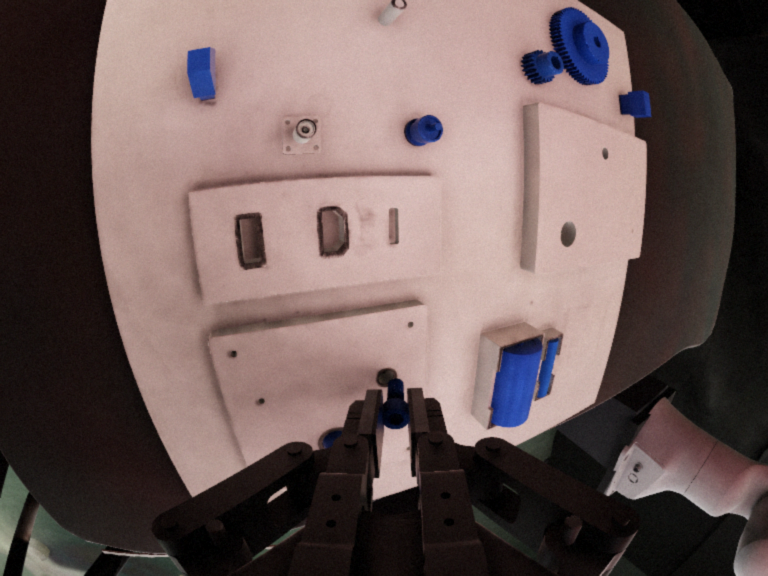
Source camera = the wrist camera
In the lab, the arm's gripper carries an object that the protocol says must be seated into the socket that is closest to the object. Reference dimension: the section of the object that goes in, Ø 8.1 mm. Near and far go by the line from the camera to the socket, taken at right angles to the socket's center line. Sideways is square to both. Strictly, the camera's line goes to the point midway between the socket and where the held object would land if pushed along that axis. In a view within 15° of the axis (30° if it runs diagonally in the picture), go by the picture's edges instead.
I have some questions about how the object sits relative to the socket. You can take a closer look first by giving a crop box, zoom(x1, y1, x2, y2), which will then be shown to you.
zoom(350, 320, 450, 420)
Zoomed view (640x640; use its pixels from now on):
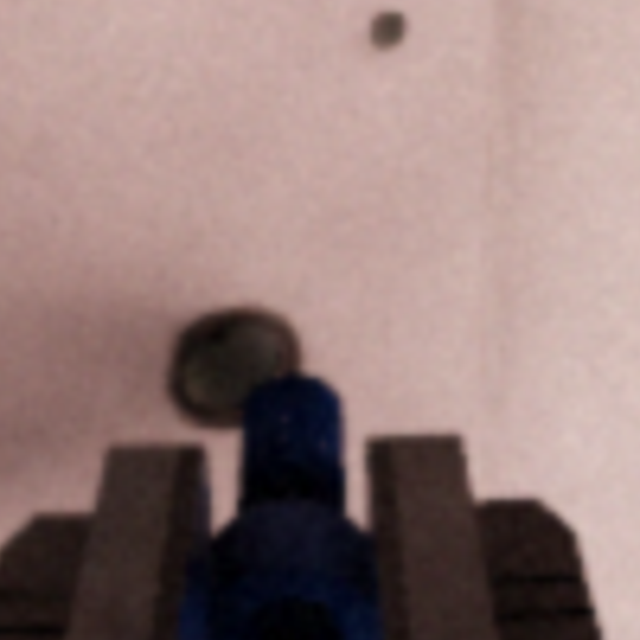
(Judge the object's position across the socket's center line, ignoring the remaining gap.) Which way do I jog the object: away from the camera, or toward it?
away
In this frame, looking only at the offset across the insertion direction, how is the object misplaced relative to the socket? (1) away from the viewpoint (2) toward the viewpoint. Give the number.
2
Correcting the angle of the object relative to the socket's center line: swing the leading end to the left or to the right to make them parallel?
Left
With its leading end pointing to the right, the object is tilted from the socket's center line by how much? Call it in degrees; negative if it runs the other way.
+20
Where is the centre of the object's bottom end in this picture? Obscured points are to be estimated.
(292, 410)
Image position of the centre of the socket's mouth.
(232, 369)
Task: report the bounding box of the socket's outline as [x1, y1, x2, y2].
[184, 324, 280, 413]
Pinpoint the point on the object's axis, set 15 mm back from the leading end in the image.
(291, 524)
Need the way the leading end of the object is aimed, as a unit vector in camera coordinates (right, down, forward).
[0.03, -0.31, 0.95]
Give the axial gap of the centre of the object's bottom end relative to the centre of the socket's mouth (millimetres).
12
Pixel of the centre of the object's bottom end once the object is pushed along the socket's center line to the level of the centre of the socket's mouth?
(240, 340)
